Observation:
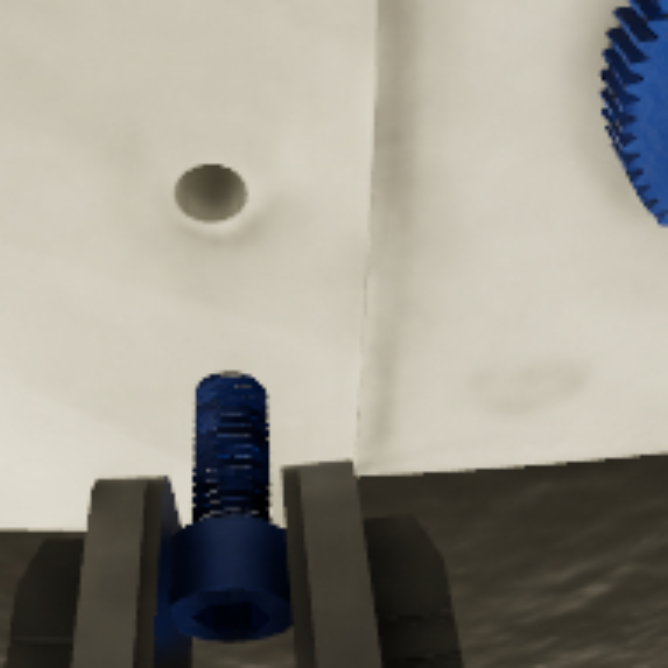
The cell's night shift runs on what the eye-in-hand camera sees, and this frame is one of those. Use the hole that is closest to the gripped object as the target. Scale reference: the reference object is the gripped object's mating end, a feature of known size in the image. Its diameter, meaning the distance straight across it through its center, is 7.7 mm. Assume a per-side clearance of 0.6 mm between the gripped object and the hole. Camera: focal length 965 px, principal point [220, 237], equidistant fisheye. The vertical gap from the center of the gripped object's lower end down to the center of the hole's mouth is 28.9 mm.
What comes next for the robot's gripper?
Swing the gripped object's rear end 3.8° toward the camera, pivoting on its leading end. Move the gripped object 2.7 mm left and 4.8 mm toward the camera. Then guide it straight in.

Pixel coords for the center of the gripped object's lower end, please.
[231, 392]

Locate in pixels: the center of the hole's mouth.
[211, 194]

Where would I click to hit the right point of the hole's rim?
[246, 195]

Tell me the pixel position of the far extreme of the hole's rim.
[210, 223]

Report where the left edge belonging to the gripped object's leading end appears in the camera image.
[194, 392]

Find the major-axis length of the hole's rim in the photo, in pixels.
71 px

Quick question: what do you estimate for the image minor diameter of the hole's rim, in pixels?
57 px

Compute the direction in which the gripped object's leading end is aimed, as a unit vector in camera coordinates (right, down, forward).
[0.00, -0.68, 0.73]

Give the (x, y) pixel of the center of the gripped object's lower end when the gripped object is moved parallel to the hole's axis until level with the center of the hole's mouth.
[231, 225]
